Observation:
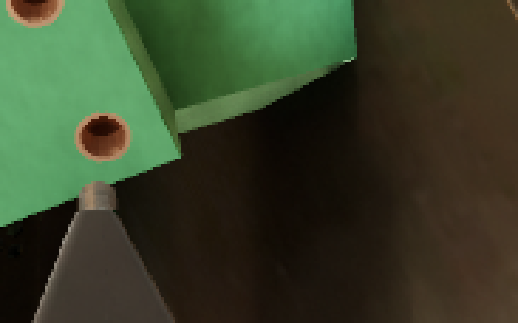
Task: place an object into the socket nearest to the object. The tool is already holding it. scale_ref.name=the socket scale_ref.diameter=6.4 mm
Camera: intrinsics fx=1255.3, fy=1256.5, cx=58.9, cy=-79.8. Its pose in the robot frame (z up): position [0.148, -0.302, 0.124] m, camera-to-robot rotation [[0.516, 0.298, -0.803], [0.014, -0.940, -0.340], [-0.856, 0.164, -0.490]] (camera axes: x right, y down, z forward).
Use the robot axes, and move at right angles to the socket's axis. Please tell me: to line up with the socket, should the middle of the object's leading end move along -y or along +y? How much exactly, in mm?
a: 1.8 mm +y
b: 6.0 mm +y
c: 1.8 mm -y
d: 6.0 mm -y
c
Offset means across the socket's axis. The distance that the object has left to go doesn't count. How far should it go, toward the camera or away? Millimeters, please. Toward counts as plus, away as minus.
-1.9 mm
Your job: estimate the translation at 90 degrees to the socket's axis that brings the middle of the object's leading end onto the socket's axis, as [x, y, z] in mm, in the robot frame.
[0.6, -1.8, -1.0]
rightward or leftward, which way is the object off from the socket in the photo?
leftward
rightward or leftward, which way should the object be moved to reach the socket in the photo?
rightward
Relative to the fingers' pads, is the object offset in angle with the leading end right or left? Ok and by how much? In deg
Can't tell exactly from this view: probably between 20 degrees left and 9 degrees right. I'd look again from closer, or from another side.
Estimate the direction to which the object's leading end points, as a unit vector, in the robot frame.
[-0.84, 0.16, -0.51]
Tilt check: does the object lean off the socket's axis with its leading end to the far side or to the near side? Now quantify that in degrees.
Unclear from this view: somewhere between 22 degrees to the near side and 15 degrees to the far side. A closer look or another angle would help.
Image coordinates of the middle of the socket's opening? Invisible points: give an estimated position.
(103, 137)
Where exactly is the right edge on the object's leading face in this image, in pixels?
(116, 191)
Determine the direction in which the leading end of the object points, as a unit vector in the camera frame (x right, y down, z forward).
[0.00, -0.48, 0.87]
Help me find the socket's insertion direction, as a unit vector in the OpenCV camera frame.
[0.01, -0.34, 0.94]
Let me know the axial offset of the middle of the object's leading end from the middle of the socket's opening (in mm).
17.3 mm
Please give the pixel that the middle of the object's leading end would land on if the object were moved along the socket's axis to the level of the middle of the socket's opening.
(95, 126)
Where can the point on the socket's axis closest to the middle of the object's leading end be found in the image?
(106, 204)
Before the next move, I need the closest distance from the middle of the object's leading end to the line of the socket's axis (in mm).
2.1 mm
